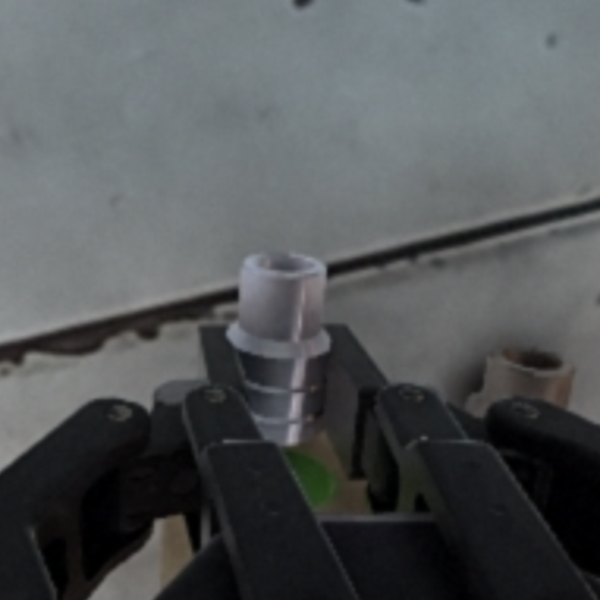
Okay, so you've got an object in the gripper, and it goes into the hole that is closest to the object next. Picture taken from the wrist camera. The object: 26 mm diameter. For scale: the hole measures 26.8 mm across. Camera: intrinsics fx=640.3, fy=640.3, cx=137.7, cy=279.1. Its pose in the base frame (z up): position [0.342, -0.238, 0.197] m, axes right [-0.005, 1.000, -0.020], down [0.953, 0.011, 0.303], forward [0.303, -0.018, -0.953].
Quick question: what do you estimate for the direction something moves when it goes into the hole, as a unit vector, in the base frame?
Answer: [1.00, 0.00, 0.00]
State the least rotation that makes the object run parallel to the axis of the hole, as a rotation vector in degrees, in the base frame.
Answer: [0, 0, 0]
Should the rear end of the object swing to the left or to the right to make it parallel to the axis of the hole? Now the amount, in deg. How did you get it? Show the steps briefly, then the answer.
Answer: Leading end at x=272, y=419
30 mm back along its center line: x=280, y=311
If it were straight, that would be at x=280, y=310
The difference has a component of 0.6 px to the left
At about 4.19 px/mm, that's 0.6 / 4.19 = 0.1 mm
Its rear end leans asin(0.1 / 30) = 0° that way
Answer: 0°
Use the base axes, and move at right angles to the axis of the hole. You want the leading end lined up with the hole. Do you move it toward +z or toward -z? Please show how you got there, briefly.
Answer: Move to the right ≈ 3.9 mm, along [0.00, 0.97, 0.23]
Move away from the viewer ≈ 4.2 mm, along [0.00, 0.23, -0.97]
z: 3.9 × 0.23 + 4.2 × -0.97 = -3.2 mm
Answer: -z
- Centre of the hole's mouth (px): x=282, y=477
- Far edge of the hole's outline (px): x=284, y=450
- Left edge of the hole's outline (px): x=233, y=469
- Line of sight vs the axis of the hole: 56°
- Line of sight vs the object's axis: 60°
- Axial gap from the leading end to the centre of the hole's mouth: 19.4 mm
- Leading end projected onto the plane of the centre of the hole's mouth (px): x=267, y=483
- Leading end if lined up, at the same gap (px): x=288, y=413
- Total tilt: 0°
